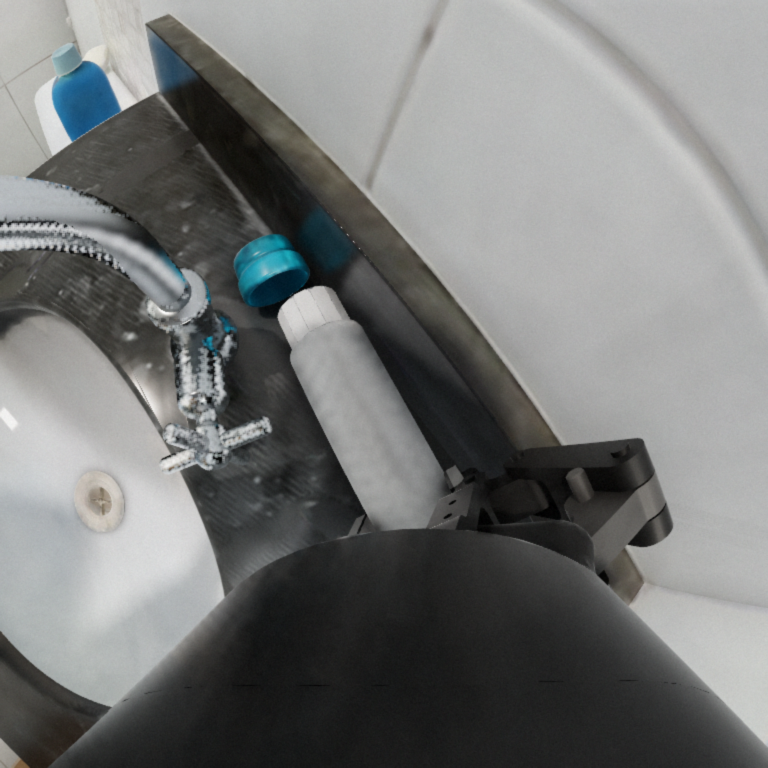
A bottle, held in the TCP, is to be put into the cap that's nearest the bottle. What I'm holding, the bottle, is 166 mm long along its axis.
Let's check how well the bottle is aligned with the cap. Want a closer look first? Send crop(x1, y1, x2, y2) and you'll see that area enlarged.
crop(150, 160, 510, 520)
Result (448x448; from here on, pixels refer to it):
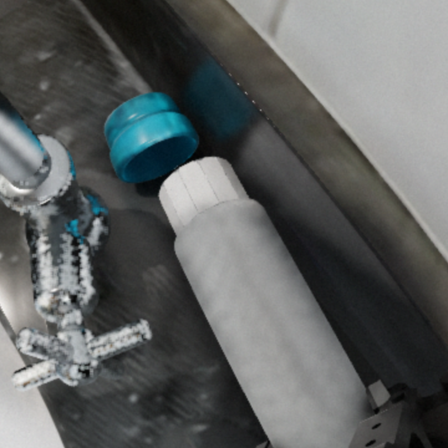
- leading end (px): (195, 182)
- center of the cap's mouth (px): (159, 159)
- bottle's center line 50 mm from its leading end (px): (246, 282)
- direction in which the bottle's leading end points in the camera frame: [-0.47, -0.85, 0.25]
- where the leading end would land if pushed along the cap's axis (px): (178, 150)
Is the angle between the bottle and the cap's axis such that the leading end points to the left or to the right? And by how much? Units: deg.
right, 1°
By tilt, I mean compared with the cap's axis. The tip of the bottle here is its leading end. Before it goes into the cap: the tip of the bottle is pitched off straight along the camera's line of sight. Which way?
Away from the lens
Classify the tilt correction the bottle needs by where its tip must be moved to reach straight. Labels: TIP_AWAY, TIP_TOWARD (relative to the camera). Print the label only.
TIP_TOWARD
